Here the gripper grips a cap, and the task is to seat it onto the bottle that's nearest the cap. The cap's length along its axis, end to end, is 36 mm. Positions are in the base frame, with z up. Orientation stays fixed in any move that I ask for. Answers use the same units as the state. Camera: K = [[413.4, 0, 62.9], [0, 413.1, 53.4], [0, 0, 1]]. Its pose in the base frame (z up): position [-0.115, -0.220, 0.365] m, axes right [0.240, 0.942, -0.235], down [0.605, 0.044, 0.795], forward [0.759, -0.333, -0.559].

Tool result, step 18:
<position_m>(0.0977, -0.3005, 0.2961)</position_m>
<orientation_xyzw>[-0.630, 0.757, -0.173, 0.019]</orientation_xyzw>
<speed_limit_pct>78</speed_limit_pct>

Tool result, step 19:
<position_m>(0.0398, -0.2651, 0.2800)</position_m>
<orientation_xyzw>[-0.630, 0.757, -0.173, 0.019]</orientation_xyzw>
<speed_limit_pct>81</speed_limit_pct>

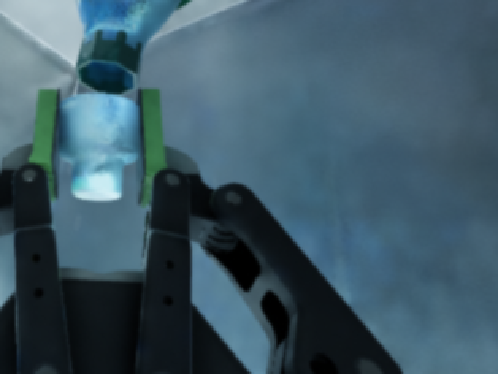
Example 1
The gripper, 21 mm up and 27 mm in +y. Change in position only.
(0.0000, 0.0270, 0.0210)

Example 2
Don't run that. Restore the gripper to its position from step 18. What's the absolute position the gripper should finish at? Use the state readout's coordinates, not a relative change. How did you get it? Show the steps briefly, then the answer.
Now at (0.0398, -0.2651, 0.2800)
Move by (0.0579, -0.0354, 0.0161)
x: 0.0398 + 0.0579 = 0.0977
y: -0.2651 - 0.0354 = -0.3005
z: 0.2800 + 0.0161 = 0.2961
Final answer: (0.0977, -0.3005, 0.2961)

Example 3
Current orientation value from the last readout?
[-0.630, 0.757, -0.173, 0.019]
